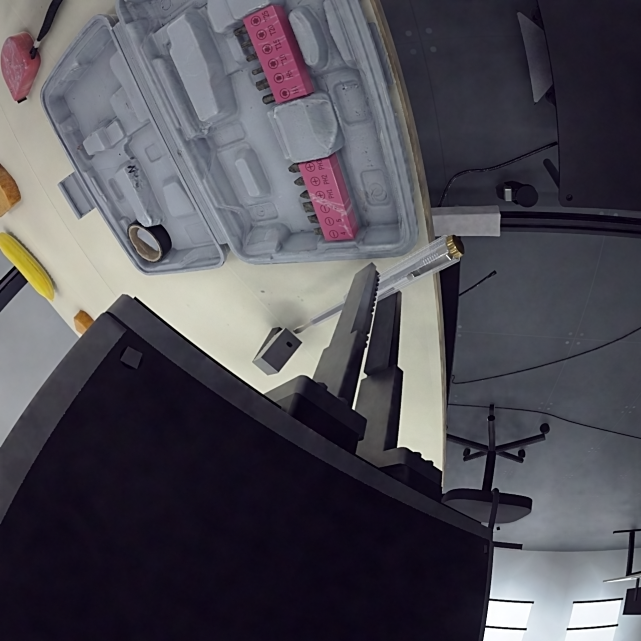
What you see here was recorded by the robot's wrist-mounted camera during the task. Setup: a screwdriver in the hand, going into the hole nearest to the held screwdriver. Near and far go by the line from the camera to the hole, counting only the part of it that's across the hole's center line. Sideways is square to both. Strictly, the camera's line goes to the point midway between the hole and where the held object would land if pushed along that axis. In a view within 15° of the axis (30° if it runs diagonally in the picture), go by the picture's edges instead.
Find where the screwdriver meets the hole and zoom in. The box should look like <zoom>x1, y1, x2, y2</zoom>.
<zoom>250, 270, 350, 370</zoom>
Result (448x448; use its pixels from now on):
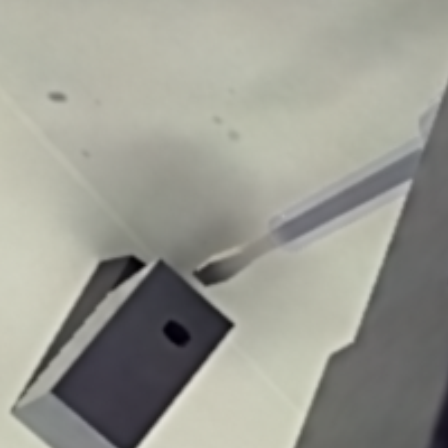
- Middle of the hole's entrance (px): [176, 333]
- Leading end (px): [199, 279]
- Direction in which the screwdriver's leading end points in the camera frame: [-0.60, 0.32, 0.74]
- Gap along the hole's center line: 15.8 mm
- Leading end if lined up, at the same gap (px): [203, 320]
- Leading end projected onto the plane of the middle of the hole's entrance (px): [173, 295]
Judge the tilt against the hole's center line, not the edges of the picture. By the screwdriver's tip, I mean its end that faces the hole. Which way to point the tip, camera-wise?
Away from the camera.
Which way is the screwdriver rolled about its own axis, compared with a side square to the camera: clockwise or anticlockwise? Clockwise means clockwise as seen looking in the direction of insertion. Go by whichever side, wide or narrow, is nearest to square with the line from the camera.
Anticlockwise
